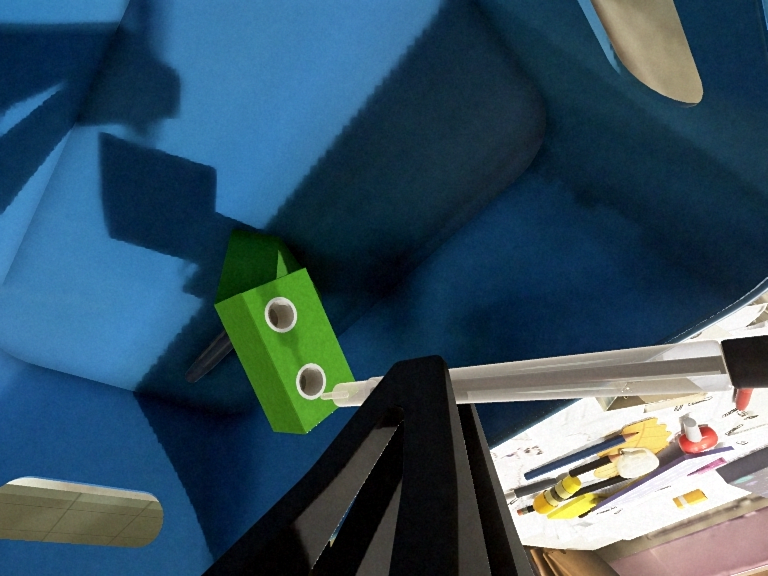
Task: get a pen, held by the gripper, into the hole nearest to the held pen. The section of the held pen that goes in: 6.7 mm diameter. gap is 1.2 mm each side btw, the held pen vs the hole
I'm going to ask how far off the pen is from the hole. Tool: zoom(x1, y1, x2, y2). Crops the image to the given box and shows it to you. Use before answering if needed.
zoom(300, 340, 400, 440)
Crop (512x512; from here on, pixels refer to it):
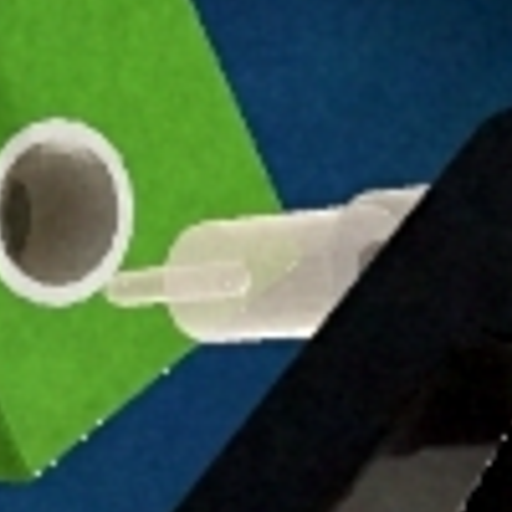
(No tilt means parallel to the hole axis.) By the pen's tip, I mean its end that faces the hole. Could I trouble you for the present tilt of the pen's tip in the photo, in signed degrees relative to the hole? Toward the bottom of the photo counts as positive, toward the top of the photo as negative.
+2°
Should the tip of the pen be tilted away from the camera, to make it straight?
Yes
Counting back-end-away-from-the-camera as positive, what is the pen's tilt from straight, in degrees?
4 degrees
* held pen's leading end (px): (110, 289)
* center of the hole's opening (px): (59, 211)
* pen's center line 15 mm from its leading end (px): (281, 275)
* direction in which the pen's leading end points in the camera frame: [-0.75, 0.23, 0.62]
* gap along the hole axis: 3 mm
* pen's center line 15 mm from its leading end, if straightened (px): (266, 284)
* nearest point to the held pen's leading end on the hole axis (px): (85, 209)
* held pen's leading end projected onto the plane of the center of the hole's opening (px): (83, 290)
